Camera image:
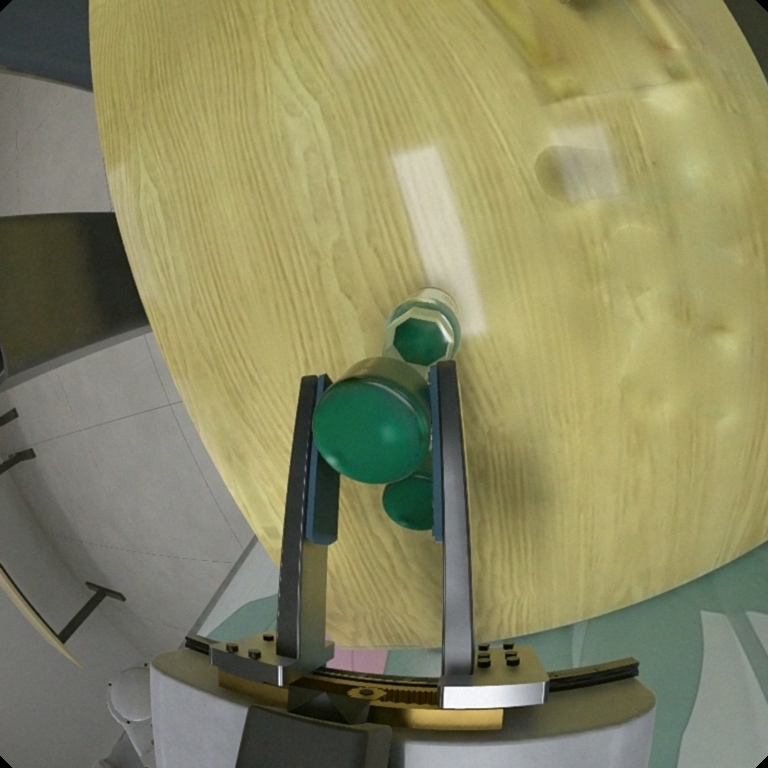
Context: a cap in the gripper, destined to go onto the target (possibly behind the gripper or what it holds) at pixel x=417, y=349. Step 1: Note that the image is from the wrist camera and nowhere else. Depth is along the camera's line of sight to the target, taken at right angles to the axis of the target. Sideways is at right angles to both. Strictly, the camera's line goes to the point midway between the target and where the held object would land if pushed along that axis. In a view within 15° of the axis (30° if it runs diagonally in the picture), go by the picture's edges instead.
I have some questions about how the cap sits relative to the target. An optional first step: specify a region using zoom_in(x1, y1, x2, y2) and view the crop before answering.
zoom_in(270, 260, 510, 500)
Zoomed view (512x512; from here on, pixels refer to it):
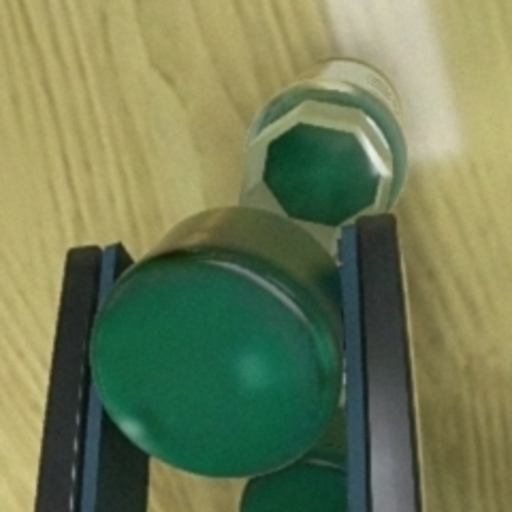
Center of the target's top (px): (314, 190)
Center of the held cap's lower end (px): (241, 309)
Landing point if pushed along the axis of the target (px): (265, 258)
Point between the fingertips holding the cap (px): (237, 262)
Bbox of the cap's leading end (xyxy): [138, 205, 349, 403]
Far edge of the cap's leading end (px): (205, 394)
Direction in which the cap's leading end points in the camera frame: [0.18, -0.33, 0.93]
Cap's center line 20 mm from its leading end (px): (214, 365)
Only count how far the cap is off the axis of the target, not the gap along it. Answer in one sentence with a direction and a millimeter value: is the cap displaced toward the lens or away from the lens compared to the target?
It is displaced 15.9 mm away from the lens.
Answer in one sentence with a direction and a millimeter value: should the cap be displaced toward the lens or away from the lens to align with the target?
It should be displaced 15.9 mm toward the lens.
